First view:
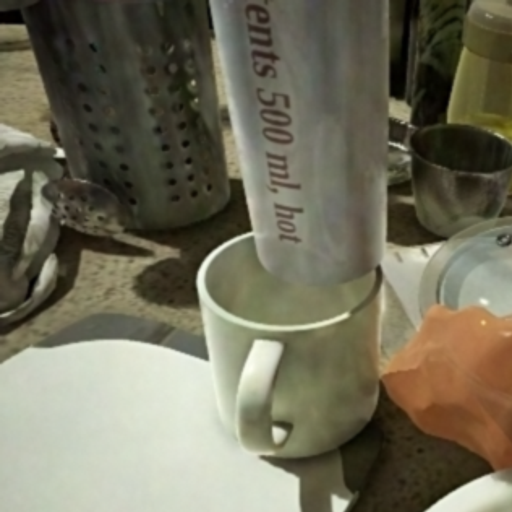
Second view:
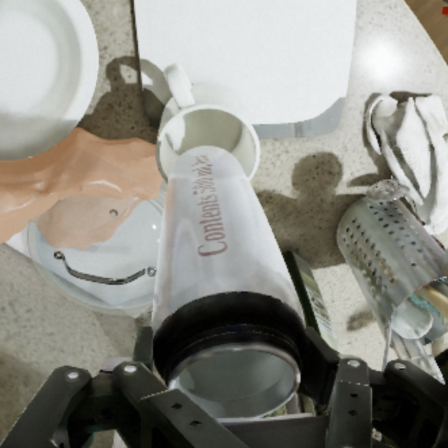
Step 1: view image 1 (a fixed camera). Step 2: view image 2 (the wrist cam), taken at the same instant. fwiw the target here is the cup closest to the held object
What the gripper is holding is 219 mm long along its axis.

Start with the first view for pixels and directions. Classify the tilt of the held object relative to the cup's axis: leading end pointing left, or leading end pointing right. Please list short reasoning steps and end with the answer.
Leading end at (323, 246)
50 mm back along its center line: (316, 168)
If it were straight, that would be at (321, 166)
The difference has a component of 4.6 px left
At about 2.05 px/mm, that's 4.6 / 2.05 = 2.2 mm
Its rear end leans asin(2.2 / 50) = 3° that way, so its leading end points right
Answer: Right

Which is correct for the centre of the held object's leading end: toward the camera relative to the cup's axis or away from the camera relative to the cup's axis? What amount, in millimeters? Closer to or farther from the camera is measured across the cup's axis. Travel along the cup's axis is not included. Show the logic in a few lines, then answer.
The first view: leading end at (323, 246), cup at (293, 272)
The second view: leading end at (206, 182), cup at (208, 155)
Let g be the gap along the axis, d the offset away from the first view's camera, and s the offset to the right in the first view
s ≈ 16.0 mm
In the first view it looks 14.0 mm out along the axis: 0.8 g + 0.6 d - 0.02 s = 14.0
In the second view it looks 24.1 mm out along the axis: 0.36 g + 0.83 d + 0.43 s = 24.1
Solving: g = 3.5 mm, d = 19.2 mm
Answer: Away, 19.2 mm

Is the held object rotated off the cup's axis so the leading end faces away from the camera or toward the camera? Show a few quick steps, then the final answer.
If it were straight, the held object would be seen about 56° from end-on
It's seen about 53° from end-on
Its rear end leans 56 - 53 = 3° toward the camera, so its leading end points away from the camera
Answer: Away
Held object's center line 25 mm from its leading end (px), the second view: (208, 193)
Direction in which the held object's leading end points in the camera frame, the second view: [0.04, -0.54, 0.84]
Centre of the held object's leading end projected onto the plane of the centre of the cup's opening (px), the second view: (206, 180)
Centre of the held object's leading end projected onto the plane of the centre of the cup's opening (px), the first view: (323, 251)

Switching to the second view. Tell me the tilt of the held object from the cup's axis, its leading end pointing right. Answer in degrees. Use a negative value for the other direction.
-1

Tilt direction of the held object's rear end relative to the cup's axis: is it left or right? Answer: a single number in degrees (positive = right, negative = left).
+1

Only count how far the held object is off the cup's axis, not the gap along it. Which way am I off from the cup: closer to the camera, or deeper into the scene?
Deeper into the scene.

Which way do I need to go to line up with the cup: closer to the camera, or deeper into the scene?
Closer to the camera.

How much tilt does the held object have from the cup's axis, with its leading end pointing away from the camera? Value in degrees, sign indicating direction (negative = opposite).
+4

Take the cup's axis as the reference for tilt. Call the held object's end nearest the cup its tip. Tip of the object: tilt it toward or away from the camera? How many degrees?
Toward, 4°
